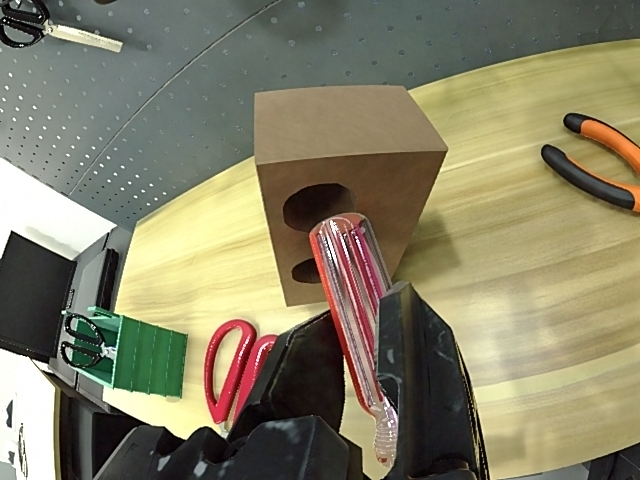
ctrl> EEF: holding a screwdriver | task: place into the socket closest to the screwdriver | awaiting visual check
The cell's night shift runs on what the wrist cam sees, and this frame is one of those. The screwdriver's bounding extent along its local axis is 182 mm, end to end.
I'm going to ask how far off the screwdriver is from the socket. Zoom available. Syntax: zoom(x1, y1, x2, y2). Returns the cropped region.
zoom(240, 120, 500, 380)
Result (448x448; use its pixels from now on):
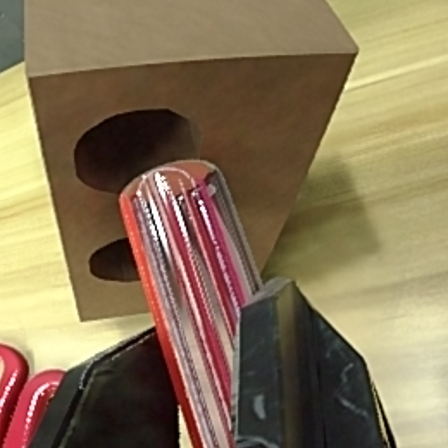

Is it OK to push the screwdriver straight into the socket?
No. Tilt the screwdriver's tail end 5 degrees left and 14 degrees toward the camera, pivoting on its leading end. Shift the screwdriver 4.4 mm left and 6.7 mm toward the camera. Then slide it straight in.

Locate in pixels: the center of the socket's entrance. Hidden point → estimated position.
(139, 155)

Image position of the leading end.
(167, 179)

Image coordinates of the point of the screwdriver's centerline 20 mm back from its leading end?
(197, 269)

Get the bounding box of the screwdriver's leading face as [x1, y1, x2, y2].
[118, 154, 214, 201]

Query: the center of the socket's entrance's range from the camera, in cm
10.3 cm

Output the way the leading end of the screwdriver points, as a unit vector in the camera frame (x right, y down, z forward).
[-0.28, -0.90, 0.33]

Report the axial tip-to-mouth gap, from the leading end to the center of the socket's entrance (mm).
2.4 mm

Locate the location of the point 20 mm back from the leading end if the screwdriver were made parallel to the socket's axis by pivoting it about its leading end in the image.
(187, 264)

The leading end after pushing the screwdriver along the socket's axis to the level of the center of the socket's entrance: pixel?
(164, 170)

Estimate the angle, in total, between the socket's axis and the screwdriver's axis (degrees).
15 degrees
